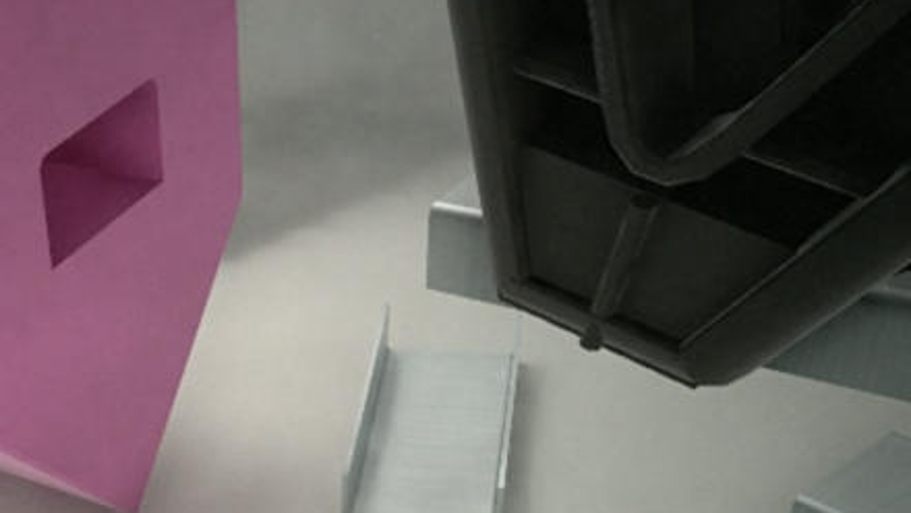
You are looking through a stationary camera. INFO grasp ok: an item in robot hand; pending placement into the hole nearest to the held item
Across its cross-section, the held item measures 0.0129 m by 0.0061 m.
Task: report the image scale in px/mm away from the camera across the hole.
6.7
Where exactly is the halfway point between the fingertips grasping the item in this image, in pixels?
(680, 261)
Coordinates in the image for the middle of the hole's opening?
(104, 171)
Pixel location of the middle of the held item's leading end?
(478, 207)
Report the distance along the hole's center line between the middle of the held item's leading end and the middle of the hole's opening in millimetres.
28.7 mm
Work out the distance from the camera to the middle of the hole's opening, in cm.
11.9 cm
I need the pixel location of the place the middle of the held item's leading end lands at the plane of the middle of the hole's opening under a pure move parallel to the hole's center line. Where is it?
(125, 152)
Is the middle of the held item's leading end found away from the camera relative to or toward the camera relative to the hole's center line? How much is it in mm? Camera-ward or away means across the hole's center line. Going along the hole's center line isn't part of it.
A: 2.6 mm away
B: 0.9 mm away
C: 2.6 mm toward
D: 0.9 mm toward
A
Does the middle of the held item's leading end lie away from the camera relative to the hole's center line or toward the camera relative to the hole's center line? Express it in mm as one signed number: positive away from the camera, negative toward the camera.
2.6
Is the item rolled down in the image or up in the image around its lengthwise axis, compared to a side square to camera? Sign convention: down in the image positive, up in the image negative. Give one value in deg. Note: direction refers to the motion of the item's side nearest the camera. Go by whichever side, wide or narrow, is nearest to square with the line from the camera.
29
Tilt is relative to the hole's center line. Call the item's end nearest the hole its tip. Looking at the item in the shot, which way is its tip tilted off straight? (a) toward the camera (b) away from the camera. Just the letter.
b
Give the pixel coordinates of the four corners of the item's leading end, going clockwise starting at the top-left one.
(429, 206), (529, 128), (523, 208), (425, 288)
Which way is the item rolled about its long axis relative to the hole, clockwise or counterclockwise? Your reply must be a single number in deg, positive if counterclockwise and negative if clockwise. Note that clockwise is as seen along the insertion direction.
-1
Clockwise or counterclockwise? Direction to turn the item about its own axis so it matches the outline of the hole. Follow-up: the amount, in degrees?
Counterclockwise, 1 degree
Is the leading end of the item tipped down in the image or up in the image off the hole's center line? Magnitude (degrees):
Up, 2 degrees
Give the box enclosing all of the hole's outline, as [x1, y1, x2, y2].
[38, 74, 163, 270]
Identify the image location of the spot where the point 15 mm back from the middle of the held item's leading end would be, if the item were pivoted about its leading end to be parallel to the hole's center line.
(719, 245)
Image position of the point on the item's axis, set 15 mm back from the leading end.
(711, 251)
